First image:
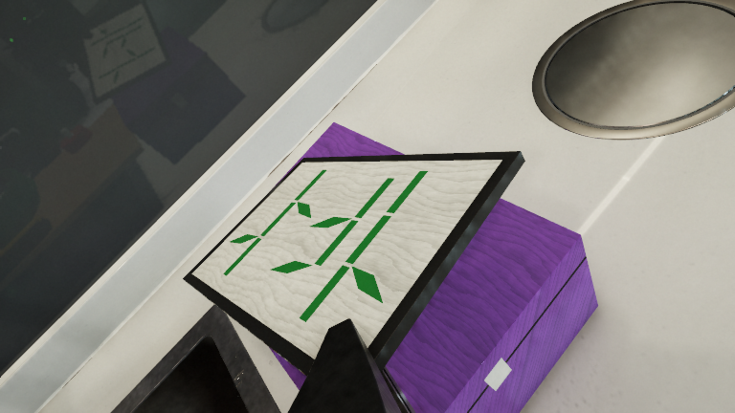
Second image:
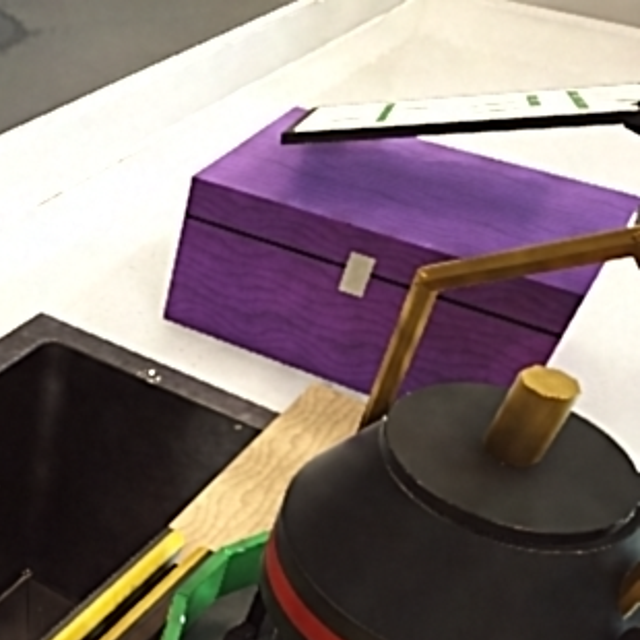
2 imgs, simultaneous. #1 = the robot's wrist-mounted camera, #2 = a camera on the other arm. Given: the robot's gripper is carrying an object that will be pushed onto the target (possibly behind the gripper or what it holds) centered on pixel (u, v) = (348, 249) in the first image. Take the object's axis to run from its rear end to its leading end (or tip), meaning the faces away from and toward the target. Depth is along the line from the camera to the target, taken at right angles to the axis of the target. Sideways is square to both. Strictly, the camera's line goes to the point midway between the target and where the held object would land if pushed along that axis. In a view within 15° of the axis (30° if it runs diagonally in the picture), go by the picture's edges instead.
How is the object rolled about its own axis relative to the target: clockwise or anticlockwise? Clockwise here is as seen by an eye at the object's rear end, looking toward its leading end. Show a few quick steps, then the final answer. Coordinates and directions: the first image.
Across its leading end, its midline runs from (242, 326) to (386, 162)
Matched to the target, that would run from (234, 316) to (399, 164)
So it's rolled about 12° anticlockwise
Answer: Anticlockwise
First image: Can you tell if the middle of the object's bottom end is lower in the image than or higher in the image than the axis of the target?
Lower
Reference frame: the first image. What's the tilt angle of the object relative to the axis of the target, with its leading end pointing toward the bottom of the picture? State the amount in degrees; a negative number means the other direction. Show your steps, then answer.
Leading end at (321, 235)
10 mm back along its center line: (311, 223)
If it were straight, that would be at (311, 226)
The difference has a component of 2.1 px toward the top of the picture
At about 1.86 px/mm, that's 2.1 / 1.86 = 1.1 mm
Its rear end leans asin(1.1 / 10) = 6° that way, so its leading end points toward the bottom of the picture
Answer: 6
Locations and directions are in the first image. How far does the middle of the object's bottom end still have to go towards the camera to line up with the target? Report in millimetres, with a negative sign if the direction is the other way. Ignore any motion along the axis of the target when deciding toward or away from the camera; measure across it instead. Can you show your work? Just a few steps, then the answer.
The first image: leading end at (321, 235), target at (348, 249)
The second image: leading end at (475, 118), target at (418, 185)
Let g be the gap along the axis, d the offset away from the first image's camera, and s the offset downward in the first image
s ≈ 4.6 mm
In the first image it looks 16.1 mm out along the axis: 0.69 g + 0.73 d - 0.01 s = 16.1
In the second image it looks 15.5 mm across the axis (right is positive): -0.98 d - 0.22 s = 15.5
Solving: g = 41.2 mm, d = -16.8 mm
Answer: -16.8
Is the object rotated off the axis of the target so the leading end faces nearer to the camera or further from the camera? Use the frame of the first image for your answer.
Nearer
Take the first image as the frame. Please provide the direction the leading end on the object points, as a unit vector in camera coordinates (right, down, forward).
[0.52, 0.71, 0.47]
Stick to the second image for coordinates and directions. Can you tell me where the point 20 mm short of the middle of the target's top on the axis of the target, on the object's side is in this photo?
(432, 149)
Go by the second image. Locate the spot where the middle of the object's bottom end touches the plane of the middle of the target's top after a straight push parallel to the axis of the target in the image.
(443, 196)
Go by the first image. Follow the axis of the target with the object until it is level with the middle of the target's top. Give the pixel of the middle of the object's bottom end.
(357, 268)
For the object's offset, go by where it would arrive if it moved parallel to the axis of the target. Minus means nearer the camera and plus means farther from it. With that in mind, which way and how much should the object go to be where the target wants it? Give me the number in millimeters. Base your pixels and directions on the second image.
+8.0 mm
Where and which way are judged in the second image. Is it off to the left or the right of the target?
right
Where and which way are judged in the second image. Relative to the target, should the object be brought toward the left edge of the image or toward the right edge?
It should be brought toward the left edge.
